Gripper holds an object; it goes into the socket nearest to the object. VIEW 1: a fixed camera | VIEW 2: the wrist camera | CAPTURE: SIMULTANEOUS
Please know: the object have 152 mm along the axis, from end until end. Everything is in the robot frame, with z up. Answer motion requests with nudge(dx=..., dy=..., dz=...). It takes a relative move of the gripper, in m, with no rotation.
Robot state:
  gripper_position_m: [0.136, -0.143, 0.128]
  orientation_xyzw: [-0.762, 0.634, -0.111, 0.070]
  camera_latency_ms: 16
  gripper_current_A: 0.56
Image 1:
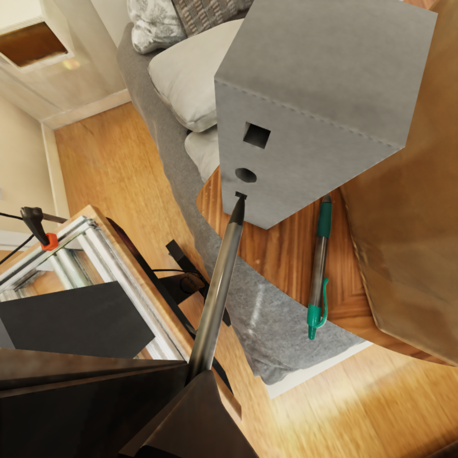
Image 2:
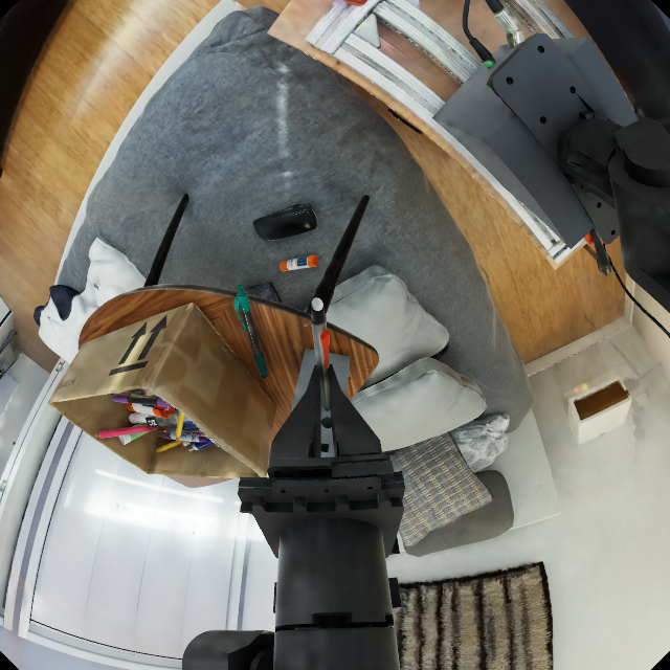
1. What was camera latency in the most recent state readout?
16 ms
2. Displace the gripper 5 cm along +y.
nudge(dx=0.000, dy=0.050, dz=0.000)
